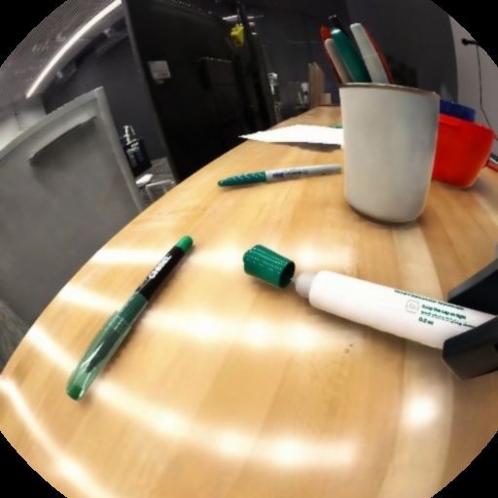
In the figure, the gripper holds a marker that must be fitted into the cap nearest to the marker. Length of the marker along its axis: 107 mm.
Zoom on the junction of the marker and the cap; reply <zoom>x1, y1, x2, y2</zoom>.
<zoom>250, 220, 390, 360</zoom>
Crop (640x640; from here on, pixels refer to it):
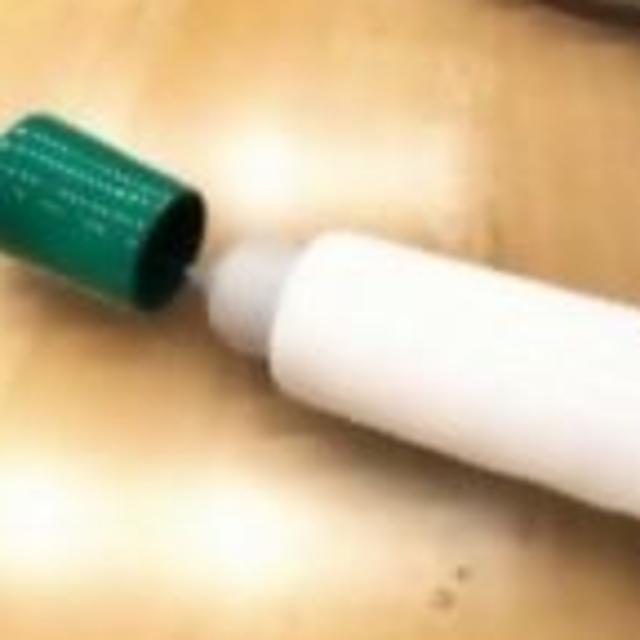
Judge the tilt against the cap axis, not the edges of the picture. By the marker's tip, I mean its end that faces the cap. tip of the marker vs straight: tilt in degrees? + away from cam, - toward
+7°
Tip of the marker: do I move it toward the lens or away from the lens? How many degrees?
Toward the lens, 7°
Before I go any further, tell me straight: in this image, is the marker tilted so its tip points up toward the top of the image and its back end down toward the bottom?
No
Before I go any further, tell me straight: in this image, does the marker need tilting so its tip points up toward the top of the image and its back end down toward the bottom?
Yes
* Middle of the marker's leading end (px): (187, 271)
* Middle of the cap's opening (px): (170, 253)
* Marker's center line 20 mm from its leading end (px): (350, 324)
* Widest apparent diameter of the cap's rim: 125 px
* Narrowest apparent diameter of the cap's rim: 52 px
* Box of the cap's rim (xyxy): [134, 195, 204, 309]
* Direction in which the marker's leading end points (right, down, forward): [-0.70, -0.19, 0.69]
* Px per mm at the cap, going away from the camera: 3.8
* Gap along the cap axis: 2 mm
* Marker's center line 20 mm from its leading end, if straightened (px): (348, 346)
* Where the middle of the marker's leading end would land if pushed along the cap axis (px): (171, 264)
